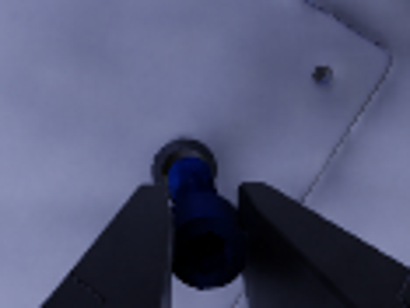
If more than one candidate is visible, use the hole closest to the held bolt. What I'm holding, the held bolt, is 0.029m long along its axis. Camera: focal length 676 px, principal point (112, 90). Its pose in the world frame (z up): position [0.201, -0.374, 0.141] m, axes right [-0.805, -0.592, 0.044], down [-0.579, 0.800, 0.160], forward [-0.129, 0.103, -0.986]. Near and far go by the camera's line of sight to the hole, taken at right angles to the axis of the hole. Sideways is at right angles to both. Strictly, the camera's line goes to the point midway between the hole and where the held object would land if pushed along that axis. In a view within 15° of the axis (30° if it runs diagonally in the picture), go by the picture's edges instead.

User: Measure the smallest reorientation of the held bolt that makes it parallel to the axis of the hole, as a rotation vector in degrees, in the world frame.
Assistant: [8, 2, 0]
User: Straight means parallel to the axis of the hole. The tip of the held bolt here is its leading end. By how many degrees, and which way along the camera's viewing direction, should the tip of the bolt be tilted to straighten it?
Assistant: 5° away from the camera
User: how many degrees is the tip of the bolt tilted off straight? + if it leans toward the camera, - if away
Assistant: +5°
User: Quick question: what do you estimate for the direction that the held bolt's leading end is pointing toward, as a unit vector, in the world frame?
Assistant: [0.03, -0.14, -0.99]
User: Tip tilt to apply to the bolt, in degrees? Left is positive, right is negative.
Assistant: +6°
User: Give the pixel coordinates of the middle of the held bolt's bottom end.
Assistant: (189, 174)
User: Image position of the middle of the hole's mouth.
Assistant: (184, 170)
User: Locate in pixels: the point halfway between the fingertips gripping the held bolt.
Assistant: (192, 214)
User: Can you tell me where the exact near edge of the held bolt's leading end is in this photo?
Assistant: (179, 157)
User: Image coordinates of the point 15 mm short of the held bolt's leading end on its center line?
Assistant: (198, 211)
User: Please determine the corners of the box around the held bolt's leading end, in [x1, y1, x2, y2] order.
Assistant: [167, 154, 211, 194]
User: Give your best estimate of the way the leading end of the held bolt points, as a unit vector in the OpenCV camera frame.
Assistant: [0.01, -0.29, 0.96]
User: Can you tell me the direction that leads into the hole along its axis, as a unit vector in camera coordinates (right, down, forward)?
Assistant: [-0.04, -0.16, 0.99]
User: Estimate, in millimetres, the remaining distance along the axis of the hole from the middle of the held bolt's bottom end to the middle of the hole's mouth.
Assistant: 2.9 mm
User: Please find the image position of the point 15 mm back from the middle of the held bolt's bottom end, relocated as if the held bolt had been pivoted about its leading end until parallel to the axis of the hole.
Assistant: (203, 200)
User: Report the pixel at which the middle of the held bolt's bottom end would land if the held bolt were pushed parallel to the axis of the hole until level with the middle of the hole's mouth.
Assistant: (187, 170)
